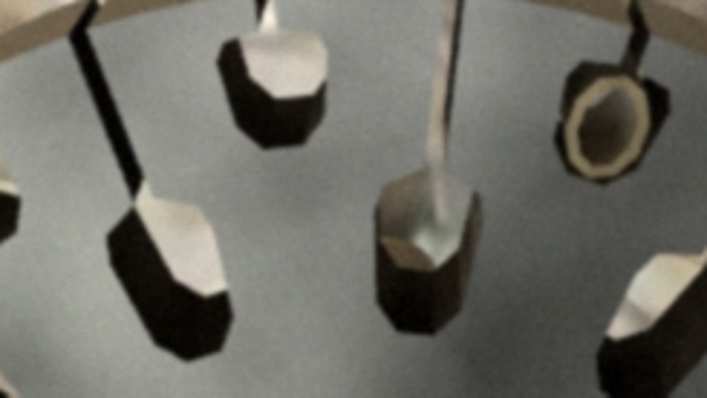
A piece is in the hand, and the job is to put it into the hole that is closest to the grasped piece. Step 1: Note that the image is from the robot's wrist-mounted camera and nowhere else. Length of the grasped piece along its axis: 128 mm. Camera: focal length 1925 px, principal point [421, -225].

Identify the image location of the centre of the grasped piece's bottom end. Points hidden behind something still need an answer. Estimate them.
[388, 286]
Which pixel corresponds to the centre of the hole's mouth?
[343, 196]
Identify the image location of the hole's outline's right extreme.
[439, 220]
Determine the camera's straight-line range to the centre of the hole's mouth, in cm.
25.3 cm
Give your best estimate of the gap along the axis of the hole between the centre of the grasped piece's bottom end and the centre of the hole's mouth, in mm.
10.2 mm
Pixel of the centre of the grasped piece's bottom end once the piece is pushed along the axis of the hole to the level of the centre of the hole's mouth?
[399, 236]
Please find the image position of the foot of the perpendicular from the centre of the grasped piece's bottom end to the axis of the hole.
[330, 245]
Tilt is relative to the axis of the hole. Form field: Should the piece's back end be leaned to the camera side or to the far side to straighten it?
The back end should be leaned 16° to the far side.
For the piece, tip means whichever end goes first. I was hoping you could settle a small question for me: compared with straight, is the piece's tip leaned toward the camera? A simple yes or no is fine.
No
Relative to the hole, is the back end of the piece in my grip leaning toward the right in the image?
Yes
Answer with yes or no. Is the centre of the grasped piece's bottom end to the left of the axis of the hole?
no
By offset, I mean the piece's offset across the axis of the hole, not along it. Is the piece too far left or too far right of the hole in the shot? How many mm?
Right, 8.1 mm
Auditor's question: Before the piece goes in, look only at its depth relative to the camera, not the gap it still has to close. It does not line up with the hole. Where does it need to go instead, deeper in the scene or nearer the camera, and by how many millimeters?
Nearer the camera, 4.0 mm
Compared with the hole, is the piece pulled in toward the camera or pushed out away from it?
Pushed out
